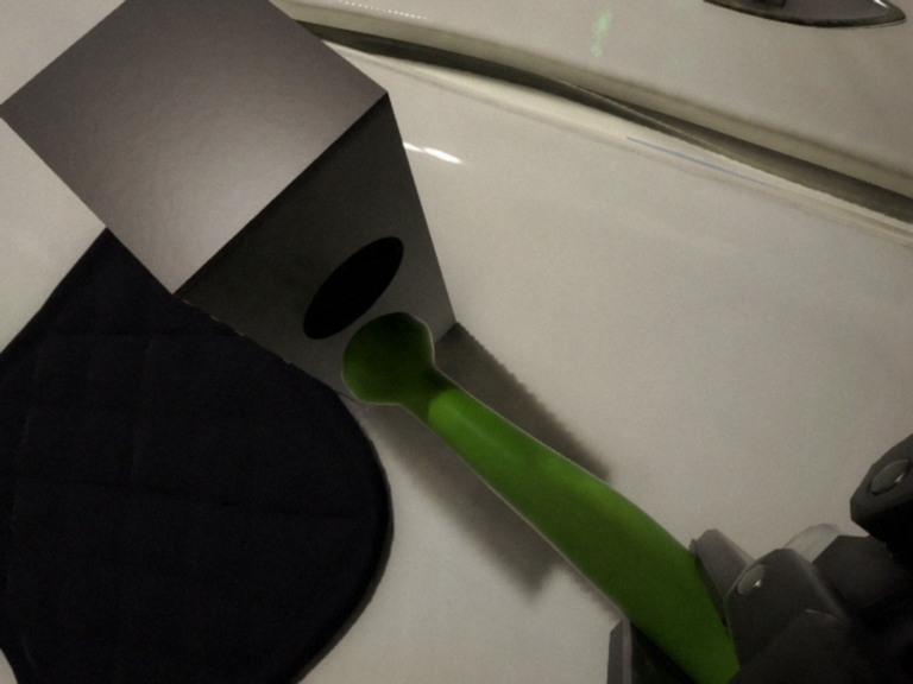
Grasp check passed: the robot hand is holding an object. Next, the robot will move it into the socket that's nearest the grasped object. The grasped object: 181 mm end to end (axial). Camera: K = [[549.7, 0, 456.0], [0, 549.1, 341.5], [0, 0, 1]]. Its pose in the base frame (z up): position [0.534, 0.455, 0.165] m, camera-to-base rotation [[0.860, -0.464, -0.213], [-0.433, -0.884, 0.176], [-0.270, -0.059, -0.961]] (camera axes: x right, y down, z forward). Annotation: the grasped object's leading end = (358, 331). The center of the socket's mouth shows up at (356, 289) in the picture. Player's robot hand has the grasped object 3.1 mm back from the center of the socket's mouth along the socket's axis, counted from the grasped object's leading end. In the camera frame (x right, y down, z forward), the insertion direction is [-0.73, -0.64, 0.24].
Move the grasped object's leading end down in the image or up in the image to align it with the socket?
up
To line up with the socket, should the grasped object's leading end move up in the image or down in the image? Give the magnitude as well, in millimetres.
6 mm up
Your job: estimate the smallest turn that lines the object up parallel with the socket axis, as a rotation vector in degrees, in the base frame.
[-3, -1, 1]
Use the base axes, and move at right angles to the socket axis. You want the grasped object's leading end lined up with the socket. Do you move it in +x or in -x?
+x
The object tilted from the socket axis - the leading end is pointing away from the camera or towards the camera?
towards
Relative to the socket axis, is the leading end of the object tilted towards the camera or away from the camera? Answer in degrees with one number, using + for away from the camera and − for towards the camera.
-3
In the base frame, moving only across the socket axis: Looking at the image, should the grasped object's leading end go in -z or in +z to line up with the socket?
+z
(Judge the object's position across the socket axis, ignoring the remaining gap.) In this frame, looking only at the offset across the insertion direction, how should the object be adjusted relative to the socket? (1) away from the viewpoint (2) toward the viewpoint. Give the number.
2
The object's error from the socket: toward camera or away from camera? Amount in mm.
Away from camera, 8 mm.
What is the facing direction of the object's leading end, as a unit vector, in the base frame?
[-0.37, 0.93, 0.06]
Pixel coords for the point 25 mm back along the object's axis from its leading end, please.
(445, 412)
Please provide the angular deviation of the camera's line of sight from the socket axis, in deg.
65
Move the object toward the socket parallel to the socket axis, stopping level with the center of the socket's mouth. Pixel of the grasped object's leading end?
(348, 322)
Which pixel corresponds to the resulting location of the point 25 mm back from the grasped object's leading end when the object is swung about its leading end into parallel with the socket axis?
(444, 411)
